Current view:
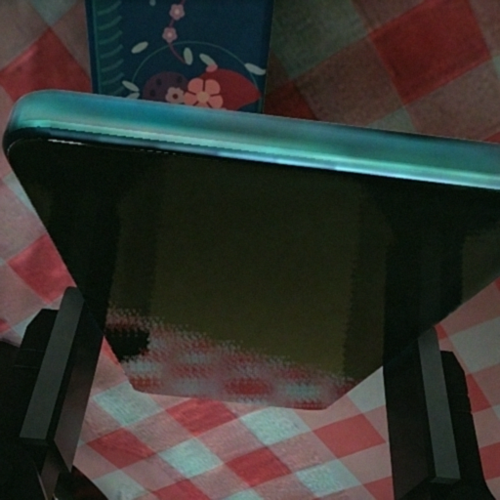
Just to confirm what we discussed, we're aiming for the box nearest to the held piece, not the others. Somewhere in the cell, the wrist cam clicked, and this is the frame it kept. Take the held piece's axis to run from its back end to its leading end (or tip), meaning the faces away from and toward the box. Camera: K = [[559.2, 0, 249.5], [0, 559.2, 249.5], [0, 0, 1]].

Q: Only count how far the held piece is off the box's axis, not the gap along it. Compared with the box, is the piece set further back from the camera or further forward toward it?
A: Further back
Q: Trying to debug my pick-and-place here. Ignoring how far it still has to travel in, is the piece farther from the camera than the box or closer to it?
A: Farther
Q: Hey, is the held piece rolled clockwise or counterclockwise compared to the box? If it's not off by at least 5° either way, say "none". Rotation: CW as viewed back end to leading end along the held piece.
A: none
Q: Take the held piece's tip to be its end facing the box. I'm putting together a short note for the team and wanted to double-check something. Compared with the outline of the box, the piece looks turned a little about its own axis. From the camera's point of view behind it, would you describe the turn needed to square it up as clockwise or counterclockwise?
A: Counterclockwise
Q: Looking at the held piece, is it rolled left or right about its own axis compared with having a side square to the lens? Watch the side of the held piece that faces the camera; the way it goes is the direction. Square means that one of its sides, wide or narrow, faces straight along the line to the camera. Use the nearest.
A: Right
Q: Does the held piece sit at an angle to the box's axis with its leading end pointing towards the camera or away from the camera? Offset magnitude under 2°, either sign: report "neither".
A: Towards
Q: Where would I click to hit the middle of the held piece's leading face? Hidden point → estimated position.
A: [249, 316]
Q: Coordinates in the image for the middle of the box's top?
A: [176, 157]
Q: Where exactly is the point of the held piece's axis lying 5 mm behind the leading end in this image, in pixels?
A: [247, 335]
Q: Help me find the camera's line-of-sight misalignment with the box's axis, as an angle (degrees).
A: 27.8°
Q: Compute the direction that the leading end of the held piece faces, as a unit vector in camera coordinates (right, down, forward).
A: [0.08, -0.90, 0.43]
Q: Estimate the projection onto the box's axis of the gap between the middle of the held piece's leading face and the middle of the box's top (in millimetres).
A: 51.8 mm
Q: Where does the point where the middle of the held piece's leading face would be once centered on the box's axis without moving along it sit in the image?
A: [143, 255]
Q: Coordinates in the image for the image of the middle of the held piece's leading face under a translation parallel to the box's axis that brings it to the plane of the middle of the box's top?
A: [256, 210]
